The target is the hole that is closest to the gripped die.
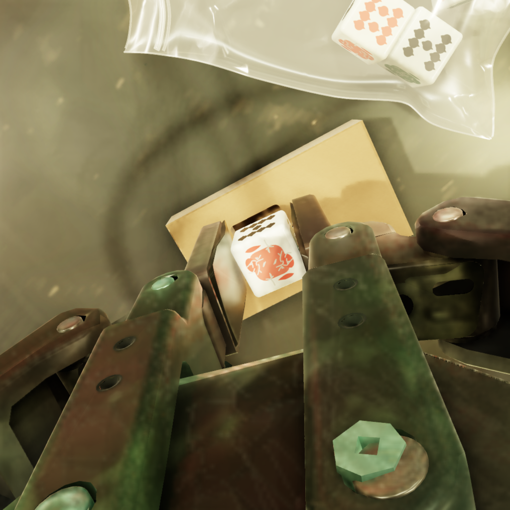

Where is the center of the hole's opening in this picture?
(266, 238)

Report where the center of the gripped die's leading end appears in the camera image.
(270, 243)

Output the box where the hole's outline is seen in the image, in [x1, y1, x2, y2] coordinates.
[229, 202, 302, 273]

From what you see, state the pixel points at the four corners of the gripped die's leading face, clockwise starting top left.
(233, 231), (283, 207), (307, 255), (258, 277)

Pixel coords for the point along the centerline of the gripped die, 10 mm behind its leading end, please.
(270, 255)

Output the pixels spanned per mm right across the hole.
3.1

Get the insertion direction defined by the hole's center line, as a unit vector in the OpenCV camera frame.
[-0.03, -0.28, 0.96]

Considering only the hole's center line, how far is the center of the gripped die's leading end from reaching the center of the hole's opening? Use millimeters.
Hard to tell when looking along the axis: about 7 to 23 mm. A side view would settle it.

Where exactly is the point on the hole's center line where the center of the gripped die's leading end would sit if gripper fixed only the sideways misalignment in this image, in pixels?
(268, 251)

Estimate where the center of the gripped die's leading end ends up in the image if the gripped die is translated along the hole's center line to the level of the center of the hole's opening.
(267, 231)

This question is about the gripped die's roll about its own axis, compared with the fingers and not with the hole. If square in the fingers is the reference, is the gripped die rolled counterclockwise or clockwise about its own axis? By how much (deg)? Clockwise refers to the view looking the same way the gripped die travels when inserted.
9.7° counterclockwise

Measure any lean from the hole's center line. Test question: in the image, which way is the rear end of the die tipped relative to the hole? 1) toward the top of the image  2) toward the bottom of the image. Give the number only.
2

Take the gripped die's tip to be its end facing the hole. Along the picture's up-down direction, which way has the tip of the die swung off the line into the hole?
Upward

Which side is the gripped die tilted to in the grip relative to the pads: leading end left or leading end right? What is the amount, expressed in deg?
0.1° left

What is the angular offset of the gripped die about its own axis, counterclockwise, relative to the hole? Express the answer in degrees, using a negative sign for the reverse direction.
-1.1

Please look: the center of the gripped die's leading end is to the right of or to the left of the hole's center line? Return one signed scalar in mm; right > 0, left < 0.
0.5

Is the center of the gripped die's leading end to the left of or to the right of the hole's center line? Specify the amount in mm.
0.5 mm right

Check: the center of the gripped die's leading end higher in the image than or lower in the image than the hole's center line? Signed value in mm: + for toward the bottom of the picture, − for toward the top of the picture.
-2.5

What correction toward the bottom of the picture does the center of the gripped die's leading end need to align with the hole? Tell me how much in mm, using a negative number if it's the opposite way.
2.5
